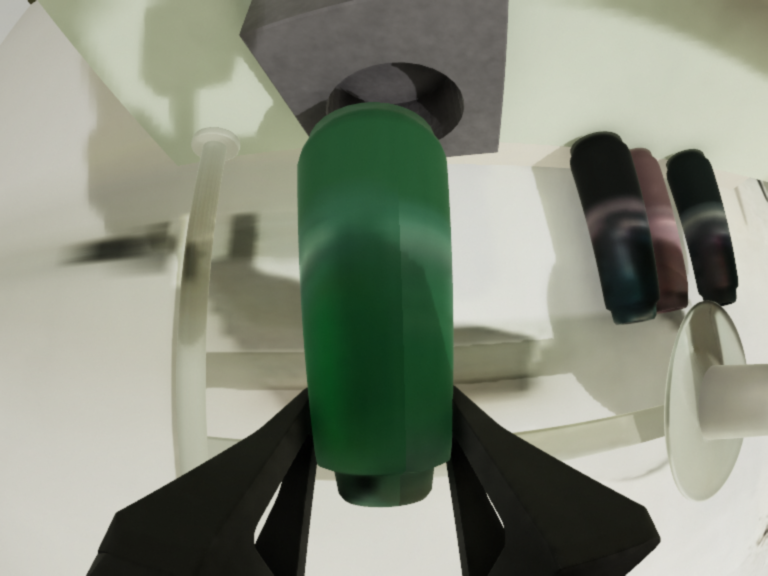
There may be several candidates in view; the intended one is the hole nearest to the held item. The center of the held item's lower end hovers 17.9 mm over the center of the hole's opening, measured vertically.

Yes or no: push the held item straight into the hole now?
No. Swing the held item's rear end 4.7° farther from the camera, pivoting on its leading end. Shift the held item 10.1 mm right. Then slide it straight in.
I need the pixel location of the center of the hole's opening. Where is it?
(395, 112)
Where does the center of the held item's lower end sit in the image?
(371, 148)
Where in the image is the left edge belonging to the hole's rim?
(326, 117)
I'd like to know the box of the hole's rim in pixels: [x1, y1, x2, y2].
[326, 62, 464, 150]
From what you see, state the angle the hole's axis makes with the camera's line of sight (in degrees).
49.1
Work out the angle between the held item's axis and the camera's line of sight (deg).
49.7
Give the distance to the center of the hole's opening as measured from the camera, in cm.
15.5 cm
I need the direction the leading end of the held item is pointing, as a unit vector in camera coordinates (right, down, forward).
[-0.04, -0.95, 0.32]
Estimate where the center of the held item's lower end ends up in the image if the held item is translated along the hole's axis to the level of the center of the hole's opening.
(370, 113)
